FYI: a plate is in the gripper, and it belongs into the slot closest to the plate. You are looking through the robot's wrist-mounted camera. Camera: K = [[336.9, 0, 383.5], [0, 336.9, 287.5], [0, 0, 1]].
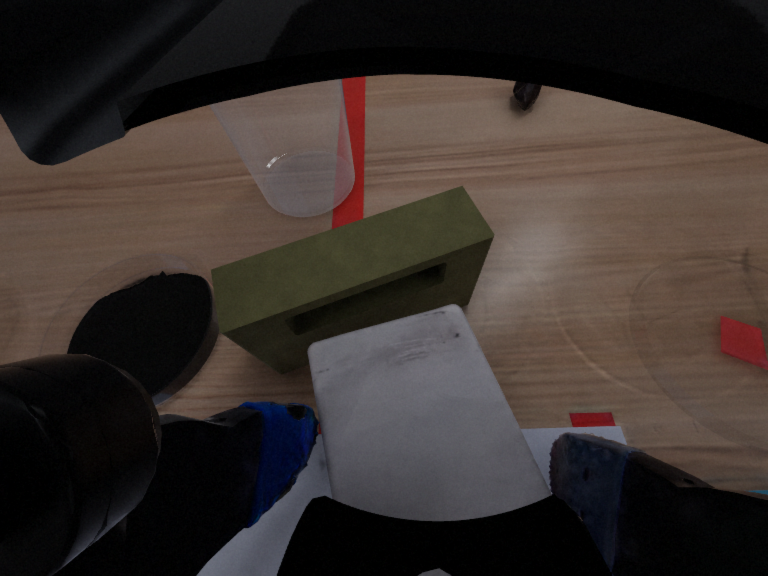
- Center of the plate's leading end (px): [385, 327]
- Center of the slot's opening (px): [369, 299]
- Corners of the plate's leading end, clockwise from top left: [306, 341], [457, 300], [453, 315], [313, 354]
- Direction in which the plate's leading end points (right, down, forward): [-0.27, -0.79, 0.55]
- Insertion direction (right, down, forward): [-0.35, -0.82, 0.45]
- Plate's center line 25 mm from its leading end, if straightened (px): [408, 387]

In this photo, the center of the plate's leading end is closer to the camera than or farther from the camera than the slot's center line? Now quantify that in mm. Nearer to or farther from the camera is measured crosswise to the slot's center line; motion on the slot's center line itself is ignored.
4.8 mm farther

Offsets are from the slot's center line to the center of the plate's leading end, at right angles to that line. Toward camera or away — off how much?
4.8 mm away from the camera.

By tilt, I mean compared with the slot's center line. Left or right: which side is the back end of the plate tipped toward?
Left

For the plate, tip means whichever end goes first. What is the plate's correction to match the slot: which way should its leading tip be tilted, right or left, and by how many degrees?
Left, 3 degrees

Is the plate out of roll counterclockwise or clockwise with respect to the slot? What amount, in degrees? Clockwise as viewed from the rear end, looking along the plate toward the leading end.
3° clockwise

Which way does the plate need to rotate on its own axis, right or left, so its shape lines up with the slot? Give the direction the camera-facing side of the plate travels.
Left

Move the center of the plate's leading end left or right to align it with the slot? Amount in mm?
1.6 mm left

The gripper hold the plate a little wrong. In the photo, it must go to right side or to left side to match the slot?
Left side

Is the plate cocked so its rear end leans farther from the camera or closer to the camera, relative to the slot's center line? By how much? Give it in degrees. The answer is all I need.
6° closer

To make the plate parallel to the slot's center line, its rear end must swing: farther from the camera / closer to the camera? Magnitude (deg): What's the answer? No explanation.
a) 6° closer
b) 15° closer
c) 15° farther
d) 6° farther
d
